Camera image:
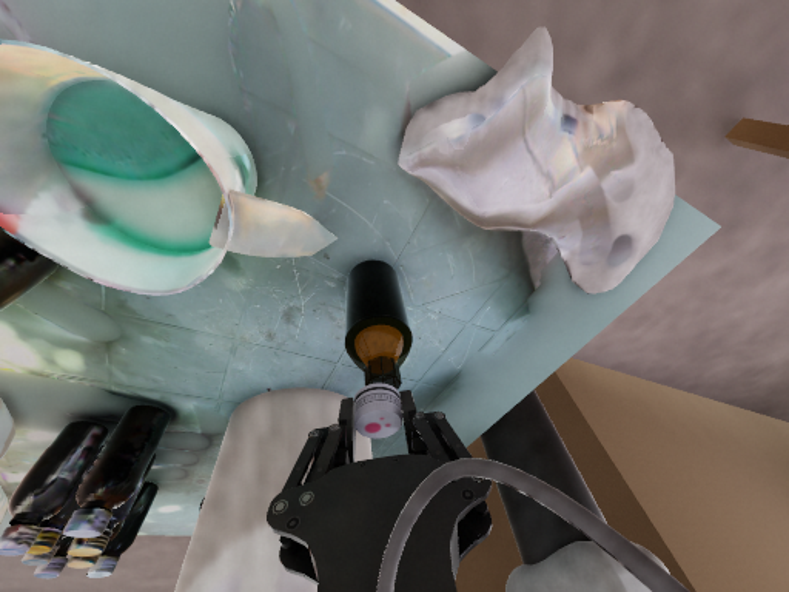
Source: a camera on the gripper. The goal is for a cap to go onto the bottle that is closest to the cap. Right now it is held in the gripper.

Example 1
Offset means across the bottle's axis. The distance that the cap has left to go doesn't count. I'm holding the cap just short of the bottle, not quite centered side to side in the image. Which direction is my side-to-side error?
Leftward.
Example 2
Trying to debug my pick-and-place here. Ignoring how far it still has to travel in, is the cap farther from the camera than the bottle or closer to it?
Farther
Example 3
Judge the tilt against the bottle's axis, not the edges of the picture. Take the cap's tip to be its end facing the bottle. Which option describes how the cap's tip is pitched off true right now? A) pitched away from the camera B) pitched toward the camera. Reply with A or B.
A
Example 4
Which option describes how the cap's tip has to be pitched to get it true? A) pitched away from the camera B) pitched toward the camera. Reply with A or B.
B
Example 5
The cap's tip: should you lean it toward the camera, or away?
toward
